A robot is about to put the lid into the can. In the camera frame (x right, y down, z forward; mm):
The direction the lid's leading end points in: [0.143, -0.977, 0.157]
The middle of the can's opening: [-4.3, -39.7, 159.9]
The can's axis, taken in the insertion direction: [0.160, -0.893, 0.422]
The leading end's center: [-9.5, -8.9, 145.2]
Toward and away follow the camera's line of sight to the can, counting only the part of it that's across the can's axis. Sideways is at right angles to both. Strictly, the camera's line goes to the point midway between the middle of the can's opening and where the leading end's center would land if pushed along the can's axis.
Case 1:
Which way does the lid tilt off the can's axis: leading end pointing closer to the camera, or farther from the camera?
closer
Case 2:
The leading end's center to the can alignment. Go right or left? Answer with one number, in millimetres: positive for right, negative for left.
0
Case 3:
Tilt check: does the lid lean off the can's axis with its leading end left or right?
left
